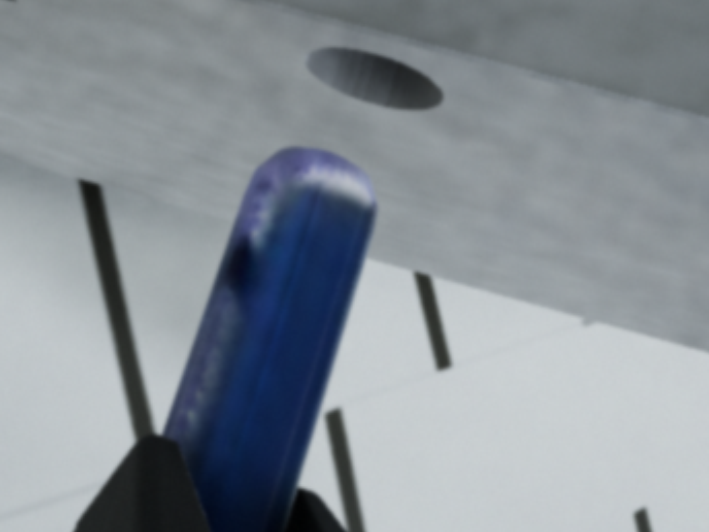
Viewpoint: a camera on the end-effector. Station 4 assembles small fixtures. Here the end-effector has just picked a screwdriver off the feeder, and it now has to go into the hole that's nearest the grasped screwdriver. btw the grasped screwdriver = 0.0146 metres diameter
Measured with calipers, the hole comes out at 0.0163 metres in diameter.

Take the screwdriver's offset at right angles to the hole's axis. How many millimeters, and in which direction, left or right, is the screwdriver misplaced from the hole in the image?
2.5 mm, left

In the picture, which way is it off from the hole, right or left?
left

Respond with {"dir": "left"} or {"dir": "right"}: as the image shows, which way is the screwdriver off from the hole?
{"dir": "left"}

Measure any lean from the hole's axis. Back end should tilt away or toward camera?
away

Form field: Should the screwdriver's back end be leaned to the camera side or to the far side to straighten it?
The back end should be leaned 4° to the far side.
